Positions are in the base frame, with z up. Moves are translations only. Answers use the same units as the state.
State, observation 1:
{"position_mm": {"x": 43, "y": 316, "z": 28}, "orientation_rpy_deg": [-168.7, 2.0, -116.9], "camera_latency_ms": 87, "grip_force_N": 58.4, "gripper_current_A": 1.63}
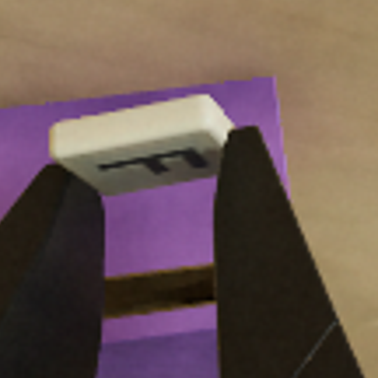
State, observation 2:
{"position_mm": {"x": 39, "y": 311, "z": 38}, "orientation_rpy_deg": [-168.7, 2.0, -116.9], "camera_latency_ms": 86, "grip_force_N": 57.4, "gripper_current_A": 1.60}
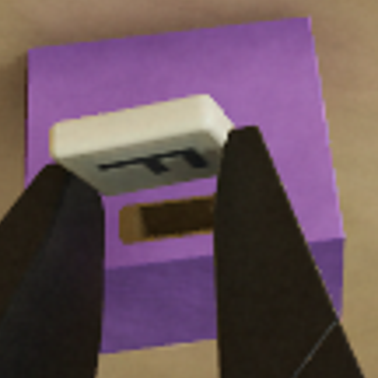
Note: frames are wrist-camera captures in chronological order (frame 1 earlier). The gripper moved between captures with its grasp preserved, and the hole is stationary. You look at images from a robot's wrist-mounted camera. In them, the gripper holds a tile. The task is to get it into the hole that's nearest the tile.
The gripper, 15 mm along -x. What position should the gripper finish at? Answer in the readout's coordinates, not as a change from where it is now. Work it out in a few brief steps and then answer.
Now at {"x": 39, "y": 311, "z": 38}
Move by {"x": -15, "y": 0, "z": 0}
x: 39 - 15 = 24
y: 311 + 0 = 311
z: 38 + 0 = 38
Answer: {"x": 24, "y": 311, "z": 38}
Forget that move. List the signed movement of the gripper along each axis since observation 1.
{"x": -4, "y": -5, "z": 10}
